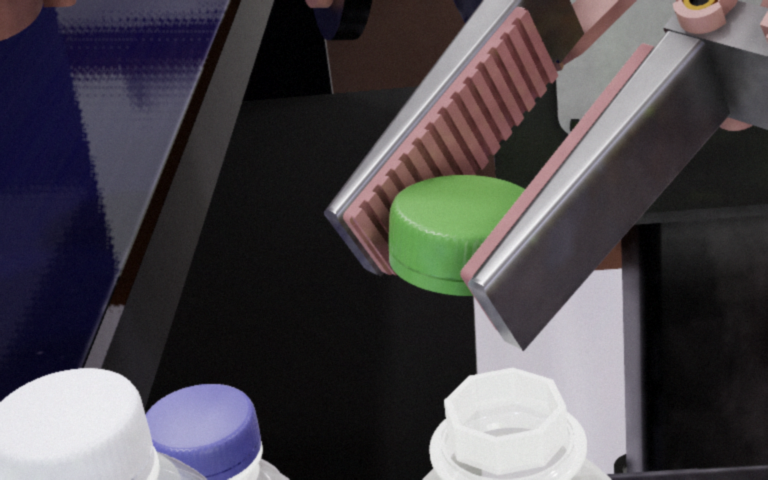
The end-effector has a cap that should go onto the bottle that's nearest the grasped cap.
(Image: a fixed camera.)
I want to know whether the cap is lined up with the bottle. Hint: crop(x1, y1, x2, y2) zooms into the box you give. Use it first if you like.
crop(280, 70, 690, 480)
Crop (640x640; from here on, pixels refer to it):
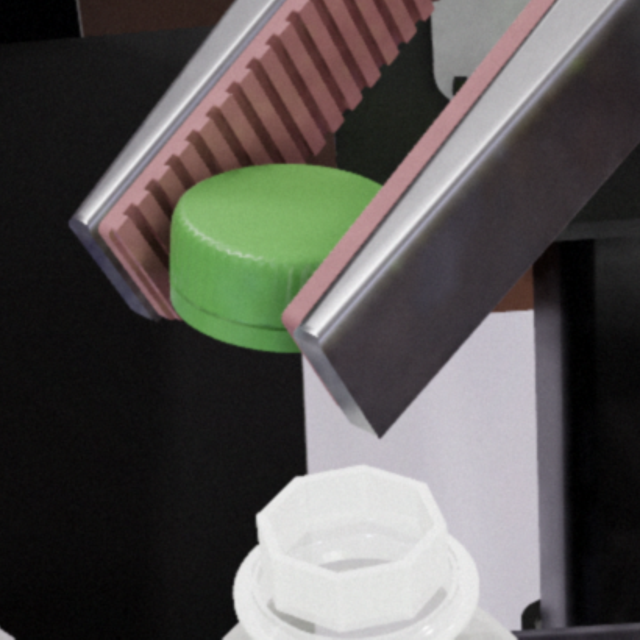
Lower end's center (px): [289, 295]
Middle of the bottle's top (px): [350, 520]
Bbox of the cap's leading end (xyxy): [170, 243, 410, 352]
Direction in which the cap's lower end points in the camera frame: [-0.01, 0.90, 0.44]
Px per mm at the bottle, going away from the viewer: 4.8
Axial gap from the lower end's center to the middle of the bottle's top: 29 mm
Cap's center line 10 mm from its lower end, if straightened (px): [283, 223]
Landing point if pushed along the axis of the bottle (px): [307, 489]
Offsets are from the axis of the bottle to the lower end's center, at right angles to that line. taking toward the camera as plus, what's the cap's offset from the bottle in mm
-7 mm
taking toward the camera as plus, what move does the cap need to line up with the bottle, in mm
+7 mm
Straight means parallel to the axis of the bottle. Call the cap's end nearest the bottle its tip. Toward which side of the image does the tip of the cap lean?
Left
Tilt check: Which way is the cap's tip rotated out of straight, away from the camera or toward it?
The tip is rotated 3.2° toward the camera.
